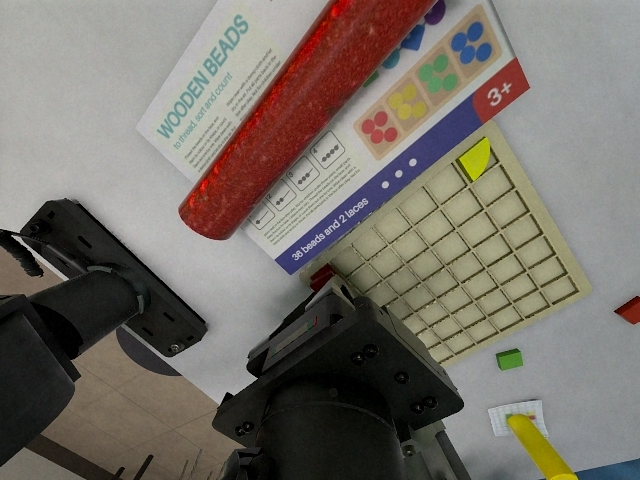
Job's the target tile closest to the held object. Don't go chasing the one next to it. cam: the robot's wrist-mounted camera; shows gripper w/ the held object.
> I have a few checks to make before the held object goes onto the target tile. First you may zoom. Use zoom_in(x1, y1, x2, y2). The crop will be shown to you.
zoom_in(270, 230, 370, 330)
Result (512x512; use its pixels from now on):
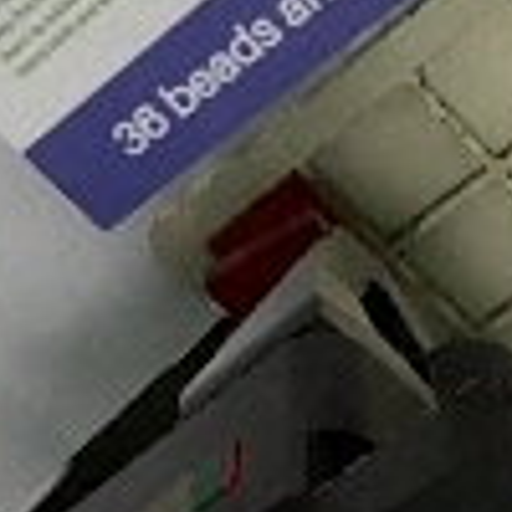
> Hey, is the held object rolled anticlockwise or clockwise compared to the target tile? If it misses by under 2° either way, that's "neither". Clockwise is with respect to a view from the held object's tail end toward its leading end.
clockwise
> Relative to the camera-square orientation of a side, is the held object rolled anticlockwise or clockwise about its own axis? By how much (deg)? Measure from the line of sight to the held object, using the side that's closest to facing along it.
anticlockwise, 35°
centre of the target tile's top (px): [291, 253]
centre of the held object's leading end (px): [296, 284]
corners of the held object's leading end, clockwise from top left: [203, 269], [313, 203], [388, 299], [280, 359]
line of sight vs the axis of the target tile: 31°
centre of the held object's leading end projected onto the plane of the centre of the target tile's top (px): [296, 236]
